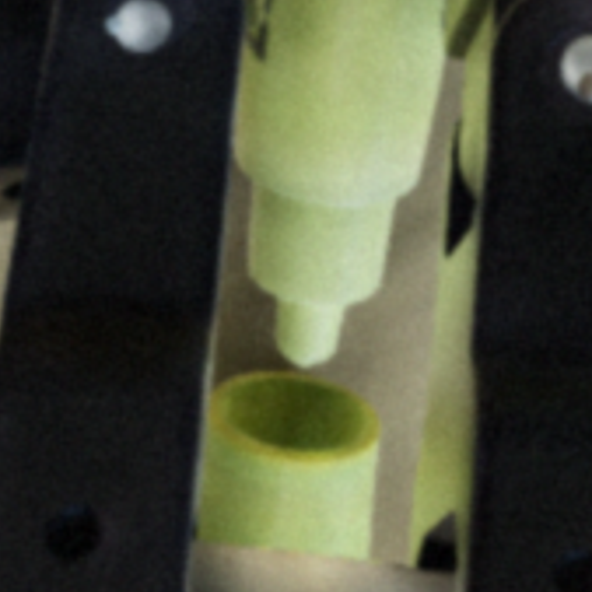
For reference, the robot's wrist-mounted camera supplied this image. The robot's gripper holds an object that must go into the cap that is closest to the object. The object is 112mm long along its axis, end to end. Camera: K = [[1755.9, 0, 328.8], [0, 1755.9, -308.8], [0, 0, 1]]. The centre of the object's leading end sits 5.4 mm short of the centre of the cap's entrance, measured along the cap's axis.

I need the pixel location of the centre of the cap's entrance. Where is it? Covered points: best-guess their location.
(294, 413)

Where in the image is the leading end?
(302, 367)

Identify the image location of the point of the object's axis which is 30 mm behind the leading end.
(341, 46)

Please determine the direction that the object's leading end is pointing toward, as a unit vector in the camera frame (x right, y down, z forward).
[-0.11, 0.98, 0.16]

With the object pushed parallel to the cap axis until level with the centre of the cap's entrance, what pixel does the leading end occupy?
(294, 425)

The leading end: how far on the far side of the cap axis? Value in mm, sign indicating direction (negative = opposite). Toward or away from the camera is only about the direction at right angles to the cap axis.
-2.1

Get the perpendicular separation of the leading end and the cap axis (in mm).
2.1 mm
